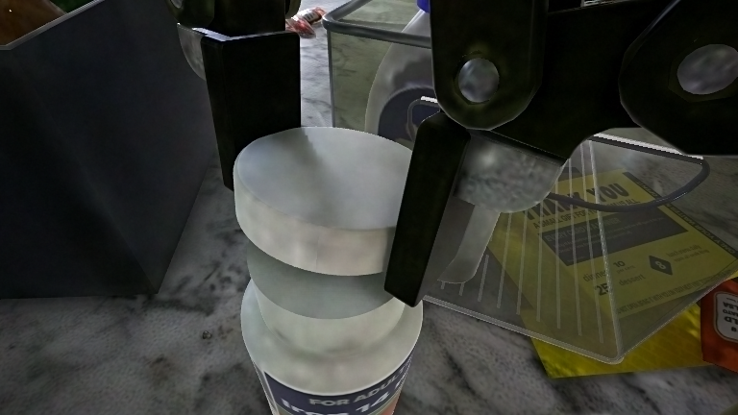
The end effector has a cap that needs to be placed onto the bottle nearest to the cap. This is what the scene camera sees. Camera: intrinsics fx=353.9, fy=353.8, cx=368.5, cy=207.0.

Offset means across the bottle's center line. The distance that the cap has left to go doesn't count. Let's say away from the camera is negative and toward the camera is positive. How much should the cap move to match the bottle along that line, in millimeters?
+5.5 mm
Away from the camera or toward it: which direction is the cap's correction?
Toward the camera.
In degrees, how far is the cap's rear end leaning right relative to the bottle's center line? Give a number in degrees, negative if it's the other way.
6
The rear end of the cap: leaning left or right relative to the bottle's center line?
right
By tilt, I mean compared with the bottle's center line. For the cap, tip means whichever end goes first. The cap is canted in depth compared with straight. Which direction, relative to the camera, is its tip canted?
Toward the camera
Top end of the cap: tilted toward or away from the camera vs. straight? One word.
away
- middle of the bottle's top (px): (333, 242)
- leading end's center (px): (338, 206)
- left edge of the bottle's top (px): (247, 243)
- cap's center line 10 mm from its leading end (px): (343, 170)
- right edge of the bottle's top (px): (415, 242)
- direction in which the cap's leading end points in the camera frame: [-0.16, 0.82, 0.56]
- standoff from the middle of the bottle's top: 7.1 mm
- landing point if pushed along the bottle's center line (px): (338, 226)
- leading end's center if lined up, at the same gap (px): (333, 222)
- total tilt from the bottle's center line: 11°
